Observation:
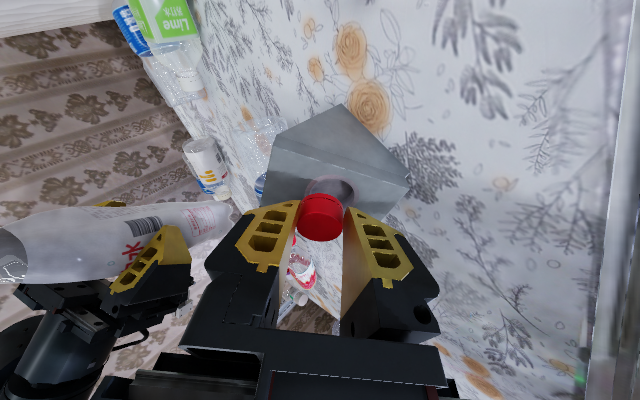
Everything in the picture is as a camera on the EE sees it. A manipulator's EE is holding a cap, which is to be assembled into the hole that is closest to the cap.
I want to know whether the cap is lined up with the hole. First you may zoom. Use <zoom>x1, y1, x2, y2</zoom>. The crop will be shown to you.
<zoom>250, 130, 390, 270</zoom>
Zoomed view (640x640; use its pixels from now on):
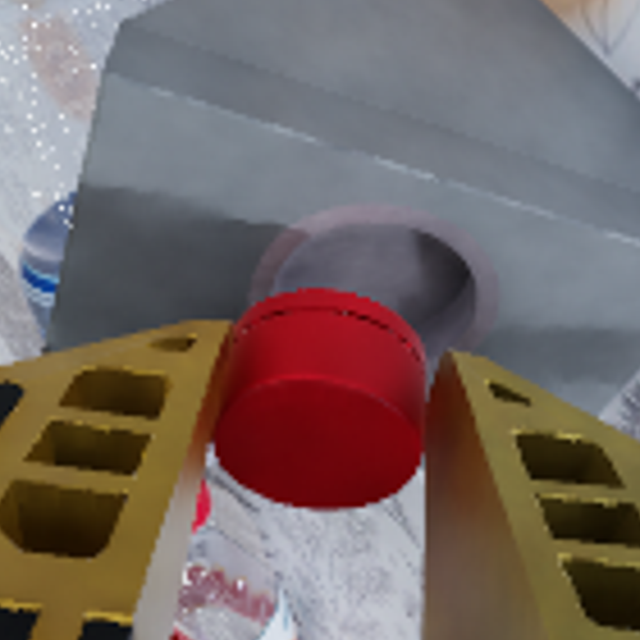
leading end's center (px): (325, 361)
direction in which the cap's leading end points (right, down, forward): [0.10, -0.70, 0.71]
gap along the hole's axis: 20.5 mm
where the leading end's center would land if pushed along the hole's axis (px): (329, 268)
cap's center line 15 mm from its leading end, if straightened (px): (321, 442)

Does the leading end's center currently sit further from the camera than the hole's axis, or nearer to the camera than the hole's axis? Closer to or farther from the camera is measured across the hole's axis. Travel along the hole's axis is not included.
nearer

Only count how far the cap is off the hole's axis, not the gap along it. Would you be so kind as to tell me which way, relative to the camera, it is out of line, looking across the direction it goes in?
Toward the camera
